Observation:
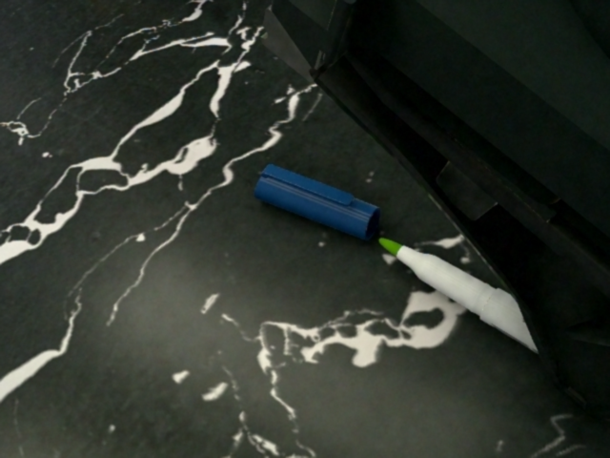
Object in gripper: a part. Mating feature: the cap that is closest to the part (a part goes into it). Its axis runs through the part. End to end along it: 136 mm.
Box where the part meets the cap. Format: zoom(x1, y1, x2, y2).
zoom(320, 120, 500, 300)
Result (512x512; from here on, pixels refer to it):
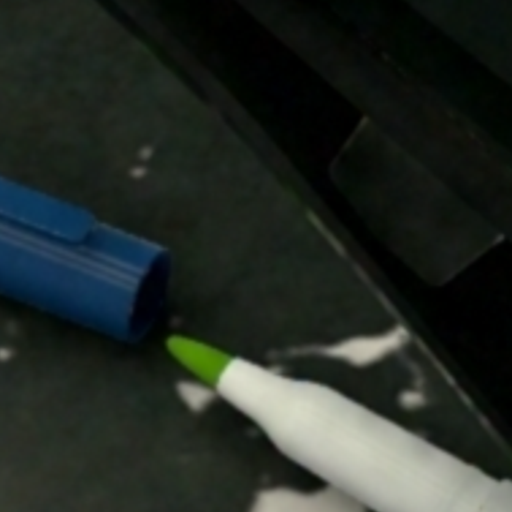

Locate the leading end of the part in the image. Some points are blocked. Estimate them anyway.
(168, 340)

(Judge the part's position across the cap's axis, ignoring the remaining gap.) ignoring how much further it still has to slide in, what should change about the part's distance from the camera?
make it farther

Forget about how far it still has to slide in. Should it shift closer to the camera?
No

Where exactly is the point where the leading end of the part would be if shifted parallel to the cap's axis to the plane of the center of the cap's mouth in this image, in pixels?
(130, 325)

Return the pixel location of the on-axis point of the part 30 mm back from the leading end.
(417, 485)

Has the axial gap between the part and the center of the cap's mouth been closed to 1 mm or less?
no

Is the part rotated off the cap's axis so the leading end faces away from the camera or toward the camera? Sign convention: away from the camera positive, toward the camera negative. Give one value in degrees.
+5

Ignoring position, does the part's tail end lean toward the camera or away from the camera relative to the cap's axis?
toward

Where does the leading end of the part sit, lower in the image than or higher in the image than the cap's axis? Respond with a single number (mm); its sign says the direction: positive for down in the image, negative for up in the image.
+4

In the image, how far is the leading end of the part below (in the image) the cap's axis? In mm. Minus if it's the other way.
+4

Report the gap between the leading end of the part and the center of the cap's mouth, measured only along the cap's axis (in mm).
4 mm

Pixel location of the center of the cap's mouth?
(149, 296)

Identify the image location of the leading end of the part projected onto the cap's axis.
(187, 311)

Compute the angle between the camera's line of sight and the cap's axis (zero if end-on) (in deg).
73 degrees

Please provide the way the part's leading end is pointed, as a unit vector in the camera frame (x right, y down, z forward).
[-0.76, -0.47, 0.45]

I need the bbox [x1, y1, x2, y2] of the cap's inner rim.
[130, 256, 169, 336]

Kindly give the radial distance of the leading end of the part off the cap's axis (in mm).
5 mm
